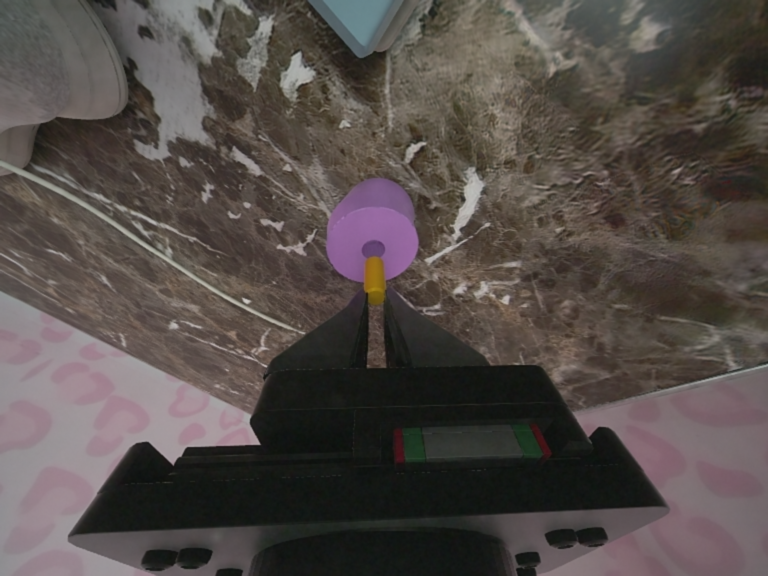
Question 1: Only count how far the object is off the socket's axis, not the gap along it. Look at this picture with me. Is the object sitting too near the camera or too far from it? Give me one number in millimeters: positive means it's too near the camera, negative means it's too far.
-4.2 mm
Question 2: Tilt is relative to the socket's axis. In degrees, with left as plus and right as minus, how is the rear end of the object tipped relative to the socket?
+4°
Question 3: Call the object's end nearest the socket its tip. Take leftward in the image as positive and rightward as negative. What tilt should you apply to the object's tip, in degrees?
4°
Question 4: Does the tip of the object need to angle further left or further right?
Further left
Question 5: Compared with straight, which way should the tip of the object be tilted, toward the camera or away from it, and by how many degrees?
Toward the camera, 7°
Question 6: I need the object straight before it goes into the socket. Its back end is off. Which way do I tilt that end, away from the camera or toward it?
Away from the camera.
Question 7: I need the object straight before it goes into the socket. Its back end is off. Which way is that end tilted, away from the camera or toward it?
Toward the camera.
